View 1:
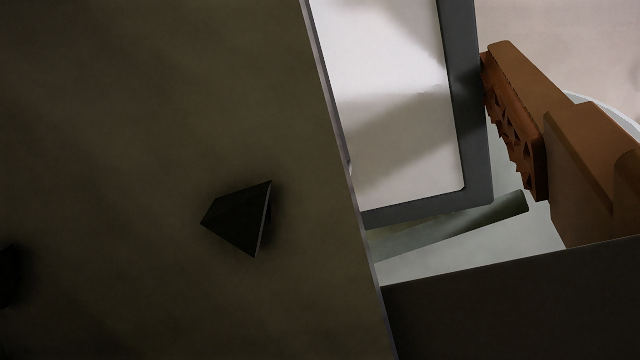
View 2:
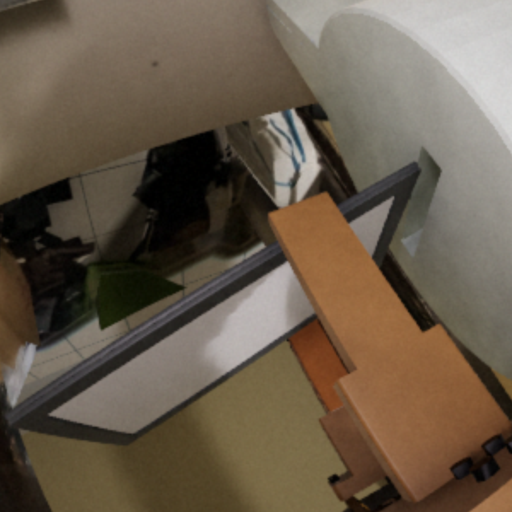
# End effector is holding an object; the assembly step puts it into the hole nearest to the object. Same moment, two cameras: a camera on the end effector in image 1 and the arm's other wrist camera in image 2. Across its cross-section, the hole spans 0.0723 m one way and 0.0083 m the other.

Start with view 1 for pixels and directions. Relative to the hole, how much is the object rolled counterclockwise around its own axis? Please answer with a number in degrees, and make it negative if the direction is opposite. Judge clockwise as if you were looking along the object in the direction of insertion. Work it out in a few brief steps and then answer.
Across its leading end, its midline runs from [242, 253] to [490, 200]
Matched to the hole, that would run from [243, 247] to [492, 205]
So it's rolled about 3° counterclockwise
Answer: +3

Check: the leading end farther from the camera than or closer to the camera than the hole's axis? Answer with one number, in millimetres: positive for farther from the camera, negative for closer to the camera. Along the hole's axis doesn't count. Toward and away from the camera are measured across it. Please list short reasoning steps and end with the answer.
View 1: leading end at [361, 227], hole at [388, 246]
View 2: leading end at [391, 230], hole at [416, 215]
Let g be the gap along the axis, d the offset away from view 1's camera, and s the offset to the right in view 1
s ≈ -2.8 mm
In view 1 it looks 7.9 mm out along the axis: 0.76 g + 0.65 d + 0.01 s = 7.9
In view 2 it looks 0.3 mm across the axis (down is positive): -0.76 d - 0.65 s = 0.3
Solving: g = 8.7 mm, d = 2.0 mm
Answer: +2.0

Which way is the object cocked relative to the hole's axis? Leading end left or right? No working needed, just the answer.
left

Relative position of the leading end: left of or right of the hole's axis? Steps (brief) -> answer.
Leading end at [361, 227], hole at [388, 246]
Gap along the axis ≈ 8.7 mm
Pushed straight in, it lands at [376, 248]
Its miss has a component of 10.8 px left
Scale that way ≈ 3.78 px/mm
Offset = 10.8 / 3.78 = 2.9 mm
Answer: left

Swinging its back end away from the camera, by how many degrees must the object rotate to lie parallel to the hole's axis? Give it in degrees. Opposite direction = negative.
+12

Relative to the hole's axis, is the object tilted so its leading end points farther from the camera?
yes
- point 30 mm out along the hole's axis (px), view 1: [331, 166]
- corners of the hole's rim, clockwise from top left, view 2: [421, 144], [441, 170], [412, 258], [401, 241]
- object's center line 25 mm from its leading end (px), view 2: [329, 271]
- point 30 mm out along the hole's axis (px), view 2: [334, 263]
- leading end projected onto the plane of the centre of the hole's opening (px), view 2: [414, 217]

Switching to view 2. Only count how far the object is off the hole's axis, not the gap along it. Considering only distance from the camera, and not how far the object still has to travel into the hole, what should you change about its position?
Move it closer to the camera
